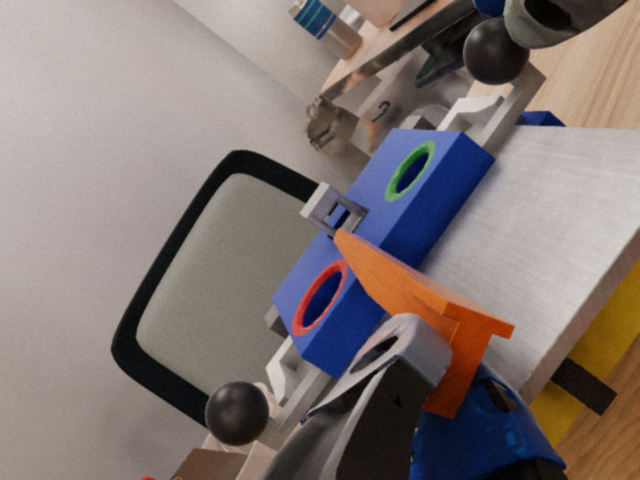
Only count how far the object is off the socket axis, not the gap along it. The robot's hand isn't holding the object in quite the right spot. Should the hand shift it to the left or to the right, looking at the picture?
It should shift it to the right.

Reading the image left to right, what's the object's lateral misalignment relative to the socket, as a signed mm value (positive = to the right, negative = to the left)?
-5.1 mm

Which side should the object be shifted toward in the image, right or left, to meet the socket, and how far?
Right, 5.1 mm

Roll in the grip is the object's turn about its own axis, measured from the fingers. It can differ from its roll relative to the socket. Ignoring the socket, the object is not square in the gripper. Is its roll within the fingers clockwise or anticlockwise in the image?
Anticlockwise

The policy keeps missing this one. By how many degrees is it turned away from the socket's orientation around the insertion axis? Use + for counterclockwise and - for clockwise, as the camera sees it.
14°

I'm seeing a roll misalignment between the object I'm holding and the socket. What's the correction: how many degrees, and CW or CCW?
14° CW

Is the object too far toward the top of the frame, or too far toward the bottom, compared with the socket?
Too far toward the bottom
